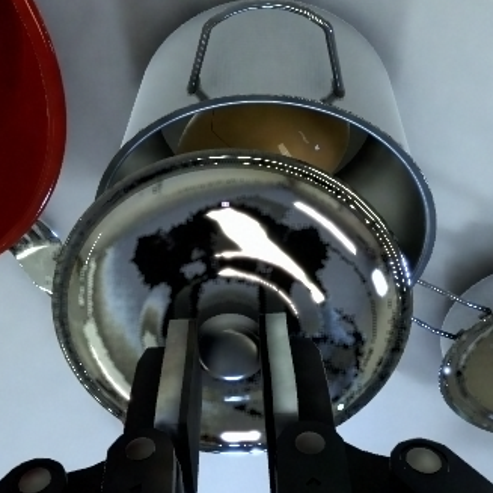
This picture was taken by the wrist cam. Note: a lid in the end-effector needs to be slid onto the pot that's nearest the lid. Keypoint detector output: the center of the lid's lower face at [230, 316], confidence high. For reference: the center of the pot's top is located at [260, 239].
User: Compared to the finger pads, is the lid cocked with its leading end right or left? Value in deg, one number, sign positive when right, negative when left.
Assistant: 0
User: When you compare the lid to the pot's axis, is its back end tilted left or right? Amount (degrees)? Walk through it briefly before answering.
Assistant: Leading end at [230, 316]
10 mm back along its center line: [230, 339]
If it were straight, that would be at [228, 347]
The difference has a component of 1.9 px right
At about 3.99 px/mm, that's 1.9 / 3.99 = 0.5 mm
Its back end leans asin(0.5 / 10) = 3° that way, so its leading end points left
Answer: 3 degrees right
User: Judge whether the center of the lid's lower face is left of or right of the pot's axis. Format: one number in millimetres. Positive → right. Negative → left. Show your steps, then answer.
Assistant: Leading end at [230, 316], pot at [260, 239]
Gap along the axis ≈ 21.0 mm
Pushed straight on, it lands at [234, 258]
Its miss has a component of 25.2 px left
Scale that way ≈ 3.51 px/mm
Offset = 25.2 / 3.51 = 7.2 mm
Answer: -7.2
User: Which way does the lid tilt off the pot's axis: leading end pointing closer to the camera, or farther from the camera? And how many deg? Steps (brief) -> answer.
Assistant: If it were straight, the lid would be seen about 50° from end-on
It's seen about 35° from end-on
Its back end leans 50 - 35 = 15° closer to the camera, so its leading end points farther from the camera
Answer: 15 degrees farther
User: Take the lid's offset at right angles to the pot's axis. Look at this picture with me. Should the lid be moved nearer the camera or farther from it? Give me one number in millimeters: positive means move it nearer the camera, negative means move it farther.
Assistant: +8.3 mm
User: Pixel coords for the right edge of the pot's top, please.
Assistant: [434, 249]
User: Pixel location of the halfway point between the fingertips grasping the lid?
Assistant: [230, 344]
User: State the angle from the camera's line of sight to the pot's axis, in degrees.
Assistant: 44
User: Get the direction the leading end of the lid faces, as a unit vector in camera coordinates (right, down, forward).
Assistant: [0.04, -0.36, 0.93]
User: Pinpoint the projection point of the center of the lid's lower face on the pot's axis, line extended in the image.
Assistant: [259, 296]
